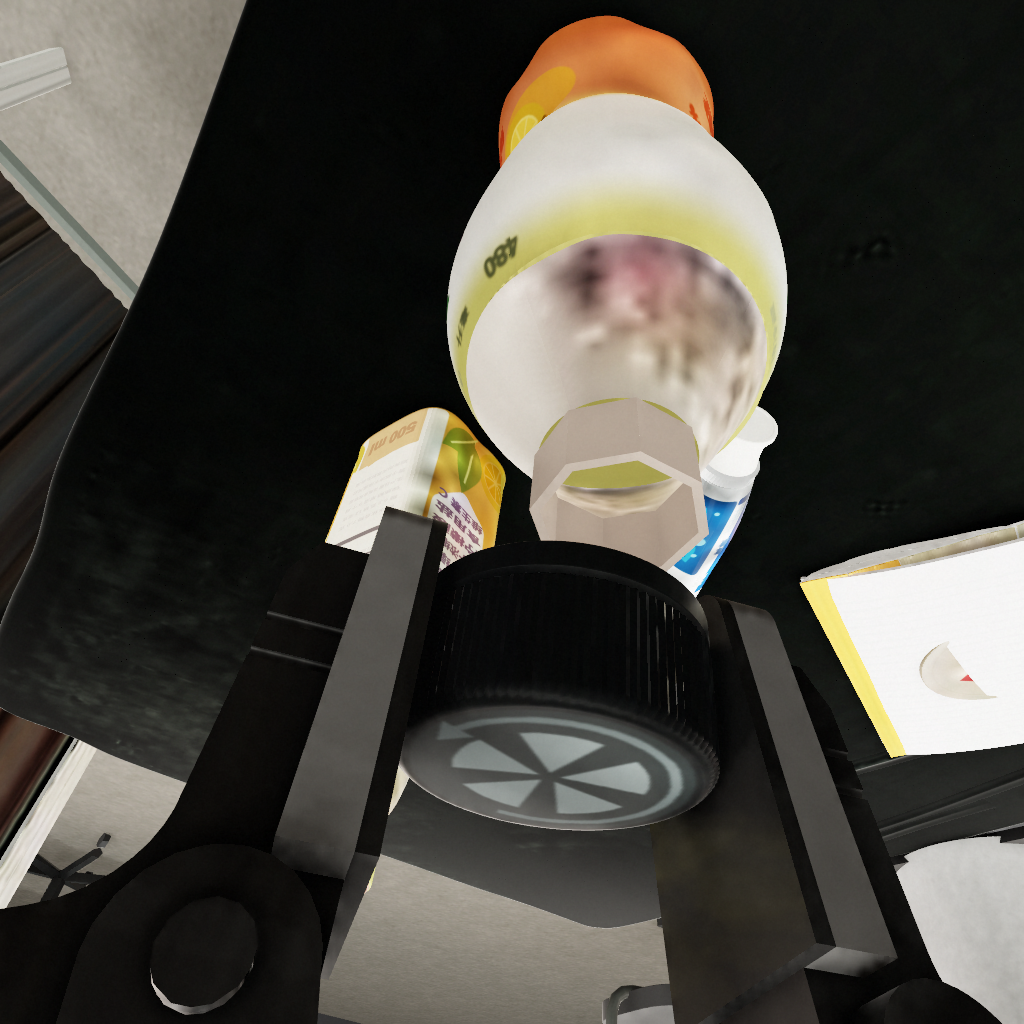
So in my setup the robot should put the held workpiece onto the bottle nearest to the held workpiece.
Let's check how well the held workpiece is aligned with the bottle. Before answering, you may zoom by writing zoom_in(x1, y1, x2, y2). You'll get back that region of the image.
zoom_in(250, 190, 880, 820)
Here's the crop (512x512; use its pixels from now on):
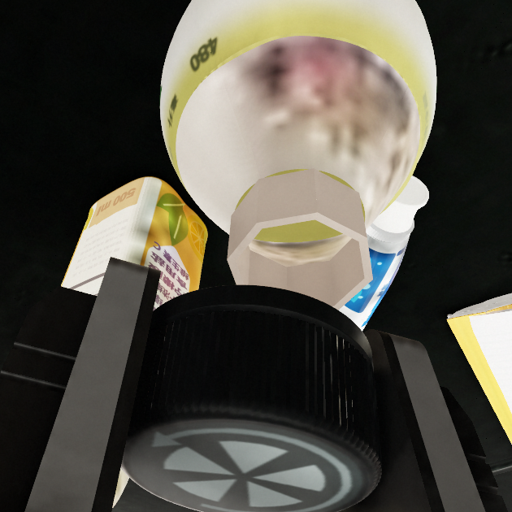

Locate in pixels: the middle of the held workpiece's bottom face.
(251, 359)

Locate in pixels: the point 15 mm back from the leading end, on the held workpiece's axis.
(243, 467)

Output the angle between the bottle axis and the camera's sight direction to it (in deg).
44°

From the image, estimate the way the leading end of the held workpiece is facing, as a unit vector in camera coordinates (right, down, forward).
[0.11, -0.73, 0.67]

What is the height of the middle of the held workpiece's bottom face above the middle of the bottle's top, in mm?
25.2 mm

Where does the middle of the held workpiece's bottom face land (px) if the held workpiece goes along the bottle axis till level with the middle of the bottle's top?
(257, 238)

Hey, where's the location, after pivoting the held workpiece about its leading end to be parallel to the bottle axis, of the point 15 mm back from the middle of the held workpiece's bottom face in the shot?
(246, 463)

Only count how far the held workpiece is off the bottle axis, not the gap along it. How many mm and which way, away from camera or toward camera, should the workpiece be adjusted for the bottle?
7.4 mm away from the camera.

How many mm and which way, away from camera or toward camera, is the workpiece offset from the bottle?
7.4 mm toward the camera.

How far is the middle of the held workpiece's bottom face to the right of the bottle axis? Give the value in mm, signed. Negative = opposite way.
-7.4

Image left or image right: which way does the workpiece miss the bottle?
Image left

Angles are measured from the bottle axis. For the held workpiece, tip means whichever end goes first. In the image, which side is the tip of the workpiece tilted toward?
Right

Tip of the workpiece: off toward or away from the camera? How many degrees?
Toward, 4°

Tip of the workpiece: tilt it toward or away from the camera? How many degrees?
Away, 4°
